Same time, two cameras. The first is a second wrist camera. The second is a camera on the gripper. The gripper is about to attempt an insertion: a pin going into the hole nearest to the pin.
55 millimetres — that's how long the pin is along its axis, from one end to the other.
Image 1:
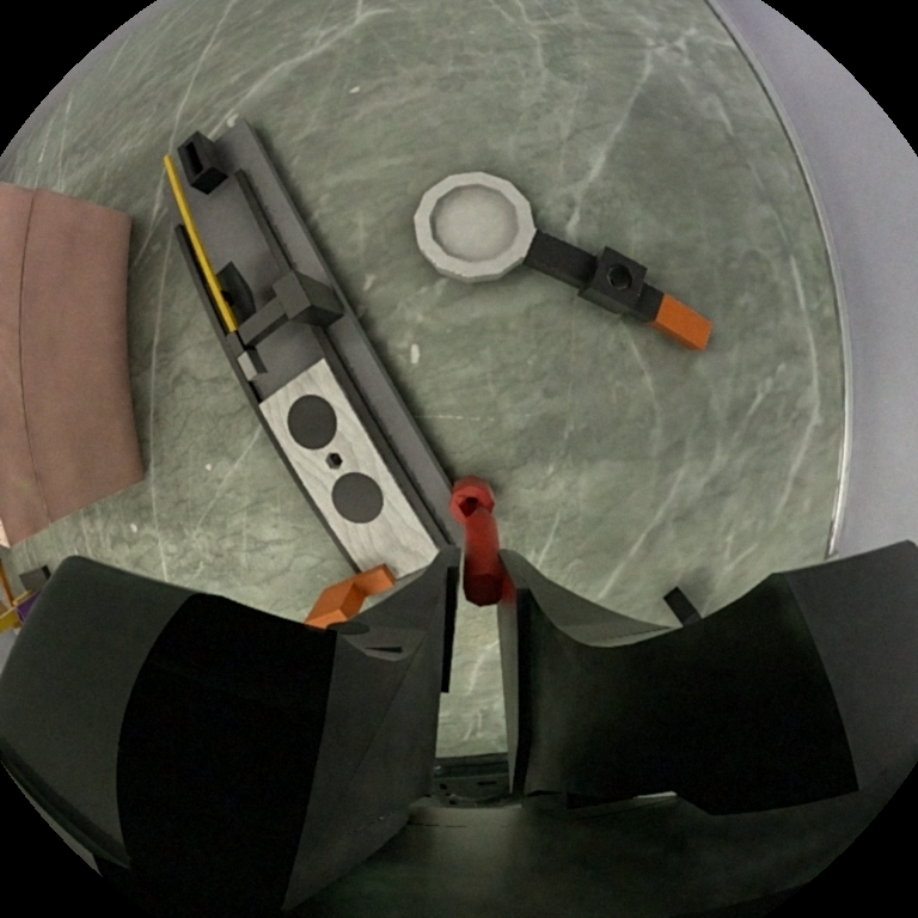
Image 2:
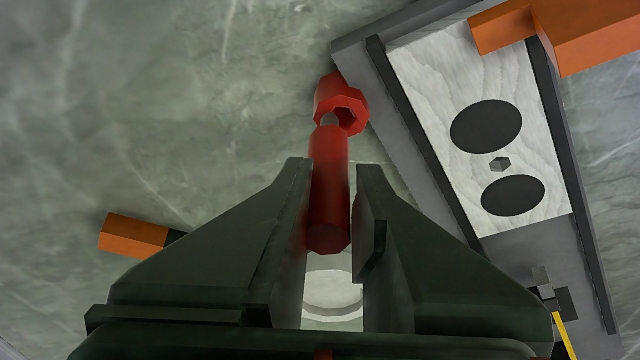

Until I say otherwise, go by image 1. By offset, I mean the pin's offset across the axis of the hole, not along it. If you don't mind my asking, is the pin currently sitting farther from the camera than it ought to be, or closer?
farther
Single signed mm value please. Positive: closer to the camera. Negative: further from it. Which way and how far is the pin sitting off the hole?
-1.8
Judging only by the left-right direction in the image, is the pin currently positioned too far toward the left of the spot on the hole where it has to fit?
No
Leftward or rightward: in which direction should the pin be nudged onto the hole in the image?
Leftward
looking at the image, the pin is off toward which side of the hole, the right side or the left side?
the right side
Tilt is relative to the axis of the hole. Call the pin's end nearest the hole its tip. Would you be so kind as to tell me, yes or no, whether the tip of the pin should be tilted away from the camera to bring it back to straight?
Yes
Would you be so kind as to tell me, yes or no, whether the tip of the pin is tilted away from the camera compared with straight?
No
